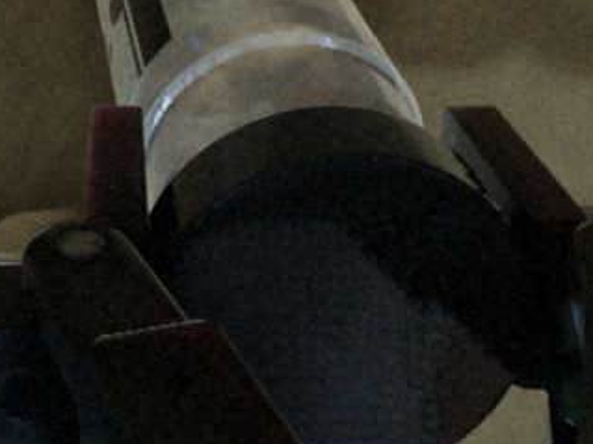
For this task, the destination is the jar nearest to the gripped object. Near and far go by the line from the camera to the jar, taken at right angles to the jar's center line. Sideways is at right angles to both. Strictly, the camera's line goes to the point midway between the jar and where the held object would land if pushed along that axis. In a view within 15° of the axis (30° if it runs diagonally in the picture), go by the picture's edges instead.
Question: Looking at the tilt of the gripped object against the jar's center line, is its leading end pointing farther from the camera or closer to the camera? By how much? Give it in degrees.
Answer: 6° farther
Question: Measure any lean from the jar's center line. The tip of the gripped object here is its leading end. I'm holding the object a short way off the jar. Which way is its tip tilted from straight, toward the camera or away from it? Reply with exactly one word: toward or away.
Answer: away
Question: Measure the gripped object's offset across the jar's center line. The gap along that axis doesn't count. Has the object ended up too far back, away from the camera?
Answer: No
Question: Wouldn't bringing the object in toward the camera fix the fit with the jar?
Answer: No
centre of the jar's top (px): (301, 216)
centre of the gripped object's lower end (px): (316, 271)
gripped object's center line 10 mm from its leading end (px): (334, 319)
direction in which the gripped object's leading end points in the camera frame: [-0.03, -0.35, 0.94]
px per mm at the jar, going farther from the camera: 6.0
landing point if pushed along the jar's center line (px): (289, 200)
